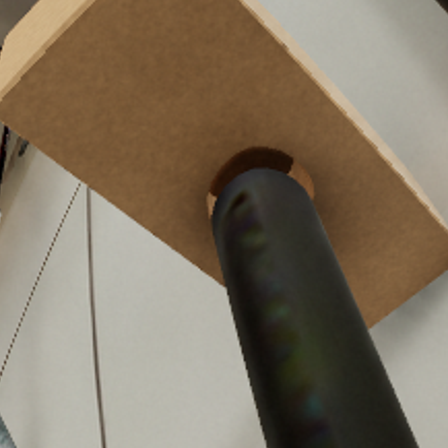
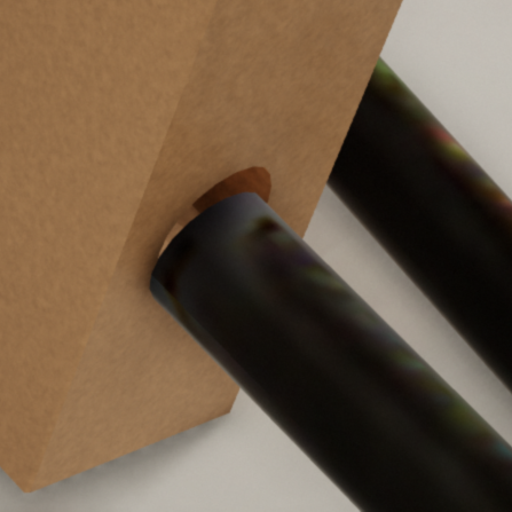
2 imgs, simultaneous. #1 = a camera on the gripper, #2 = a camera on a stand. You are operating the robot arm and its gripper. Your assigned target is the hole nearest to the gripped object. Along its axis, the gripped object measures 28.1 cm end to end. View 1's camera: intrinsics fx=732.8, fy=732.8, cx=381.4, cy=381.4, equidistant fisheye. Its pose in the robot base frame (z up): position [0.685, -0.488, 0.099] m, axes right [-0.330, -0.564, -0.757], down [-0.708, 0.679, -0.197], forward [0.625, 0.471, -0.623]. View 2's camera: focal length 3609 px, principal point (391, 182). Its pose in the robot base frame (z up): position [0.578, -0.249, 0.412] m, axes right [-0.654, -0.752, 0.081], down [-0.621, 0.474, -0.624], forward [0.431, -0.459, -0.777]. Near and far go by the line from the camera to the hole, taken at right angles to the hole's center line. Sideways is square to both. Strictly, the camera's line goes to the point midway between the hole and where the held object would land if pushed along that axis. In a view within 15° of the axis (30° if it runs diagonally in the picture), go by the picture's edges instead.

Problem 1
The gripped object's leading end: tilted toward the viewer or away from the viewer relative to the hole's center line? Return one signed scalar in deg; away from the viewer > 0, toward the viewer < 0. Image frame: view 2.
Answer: +1
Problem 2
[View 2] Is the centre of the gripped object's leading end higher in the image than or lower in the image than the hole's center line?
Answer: lower
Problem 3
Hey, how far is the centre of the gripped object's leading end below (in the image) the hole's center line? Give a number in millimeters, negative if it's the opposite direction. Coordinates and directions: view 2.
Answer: +2.8
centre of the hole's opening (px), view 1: (258, 196)
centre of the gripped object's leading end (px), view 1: (260, 214)
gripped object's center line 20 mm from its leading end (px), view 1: (284, 287)
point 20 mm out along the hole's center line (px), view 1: (286, 266)
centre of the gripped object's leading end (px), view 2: (206, 246)
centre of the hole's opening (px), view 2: (216, 225)
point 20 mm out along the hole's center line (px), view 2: (316, 324)
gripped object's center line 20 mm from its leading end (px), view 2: (305, 346)
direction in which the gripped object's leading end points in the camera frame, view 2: [-0.64, -0.62, 0.45]
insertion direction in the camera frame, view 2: [-0.65, -0.62, 0.43]
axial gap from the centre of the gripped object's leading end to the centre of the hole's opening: 1.1 mm
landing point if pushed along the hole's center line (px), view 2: (201, 241)
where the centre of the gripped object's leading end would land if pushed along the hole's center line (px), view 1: (258, 210)
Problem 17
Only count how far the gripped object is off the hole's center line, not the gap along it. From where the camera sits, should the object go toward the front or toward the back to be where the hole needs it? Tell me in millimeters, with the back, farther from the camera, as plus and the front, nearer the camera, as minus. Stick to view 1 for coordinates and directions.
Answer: -2.7 mm
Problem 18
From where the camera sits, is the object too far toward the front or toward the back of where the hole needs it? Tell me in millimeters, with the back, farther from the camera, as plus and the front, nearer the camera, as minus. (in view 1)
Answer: +2.7 mm
